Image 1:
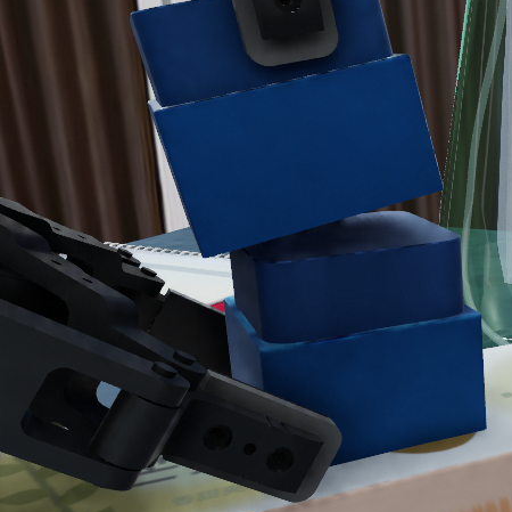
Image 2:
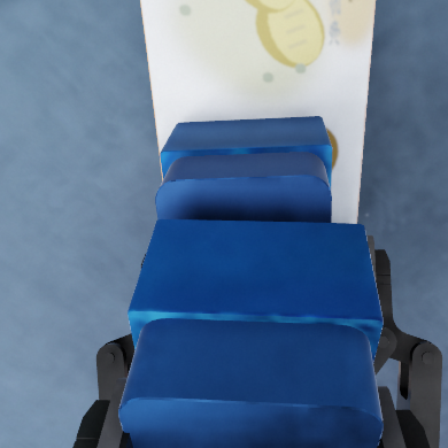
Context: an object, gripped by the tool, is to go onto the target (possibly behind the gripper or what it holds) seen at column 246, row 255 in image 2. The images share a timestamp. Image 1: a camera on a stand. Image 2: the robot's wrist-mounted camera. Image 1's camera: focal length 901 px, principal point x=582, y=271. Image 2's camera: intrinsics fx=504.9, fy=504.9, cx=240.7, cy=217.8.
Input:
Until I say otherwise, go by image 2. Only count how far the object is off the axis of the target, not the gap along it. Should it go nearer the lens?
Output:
Yes
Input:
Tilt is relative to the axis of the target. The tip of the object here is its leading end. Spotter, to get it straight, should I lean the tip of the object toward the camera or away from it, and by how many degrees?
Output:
Away from the camera, 11°
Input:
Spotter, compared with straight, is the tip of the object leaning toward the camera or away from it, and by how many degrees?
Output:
Toward the camera, 11°
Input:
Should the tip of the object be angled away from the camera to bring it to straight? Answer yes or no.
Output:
yes
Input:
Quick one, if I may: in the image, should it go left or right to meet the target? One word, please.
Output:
left
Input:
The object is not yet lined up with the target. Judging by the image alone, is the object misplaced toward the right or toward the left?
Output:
Toward the right
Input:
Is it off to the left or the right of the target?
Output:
right
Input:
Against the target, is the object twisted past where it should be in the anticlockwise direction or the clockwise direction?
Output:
clockwise
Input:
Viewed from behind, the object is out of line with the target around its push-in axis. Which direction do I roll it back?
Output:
Counterclockwise
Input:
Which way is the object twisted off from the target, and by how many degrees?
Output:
Clockwise, 3°
